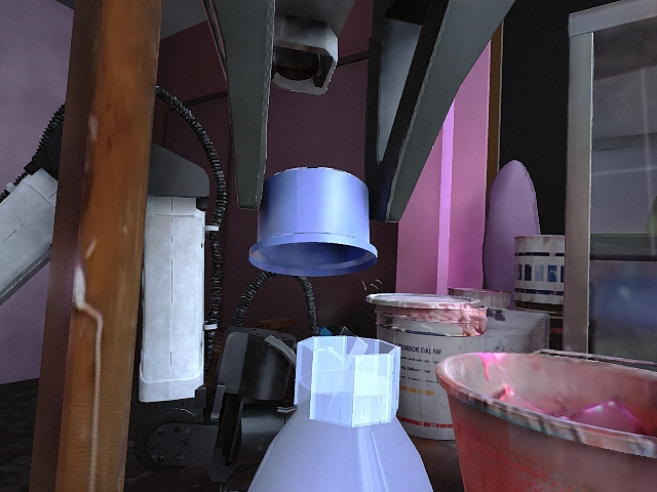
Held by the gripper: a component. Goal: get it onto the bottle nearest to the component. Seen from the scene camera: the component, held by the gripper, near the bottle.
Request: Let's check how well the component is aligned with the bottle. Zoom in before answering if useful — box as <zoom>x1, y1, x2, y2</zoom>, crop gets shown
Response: <zoom>140, 110, 450, 420</zoom>
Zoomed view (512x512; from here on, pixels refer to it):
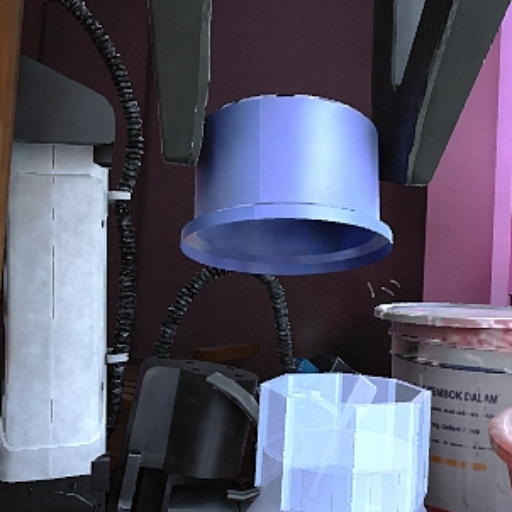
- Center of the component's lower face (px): (287, 250)
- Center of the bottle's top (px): (347, 387)
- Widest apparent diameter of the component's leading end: 212 px
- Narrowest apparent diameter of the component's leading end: 57 px
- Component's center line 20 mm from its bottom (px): (287, 135)
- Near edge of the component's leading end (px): (280, 218)
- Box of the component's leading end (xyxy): [180, 218, 392, 274]
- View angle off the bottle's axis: 79°
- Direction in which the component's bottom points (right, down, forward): [0.01, 0.95, -0.30]
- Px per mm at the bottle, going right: 6.2
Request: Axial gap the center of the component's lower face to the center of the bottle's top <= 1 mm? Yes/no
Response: No
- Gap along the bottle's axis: 21.6 mm
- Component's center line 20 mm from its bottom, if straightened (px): (294, 125)
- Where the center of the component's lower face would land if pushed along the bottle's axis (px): (279, 389)
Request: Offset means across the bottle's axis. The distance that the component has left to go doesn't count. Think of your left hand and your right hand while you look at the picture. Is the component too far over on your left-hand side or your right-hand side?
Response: It's too far over on the left-hand side.
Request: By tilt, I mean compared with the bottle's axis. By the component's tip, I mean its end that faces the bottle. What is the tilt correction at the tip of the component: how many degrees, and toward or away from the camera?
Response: 15° away from the camera
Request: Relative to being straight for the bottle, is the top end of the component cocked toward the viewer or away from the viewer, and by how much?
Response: Away from the viewer, 15°
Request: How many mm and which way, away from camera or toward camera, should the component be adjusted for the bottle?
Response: 4.2 mm away from the camera.
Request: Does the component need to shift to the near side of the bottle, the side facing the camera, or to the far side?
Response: far
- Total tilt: 15°
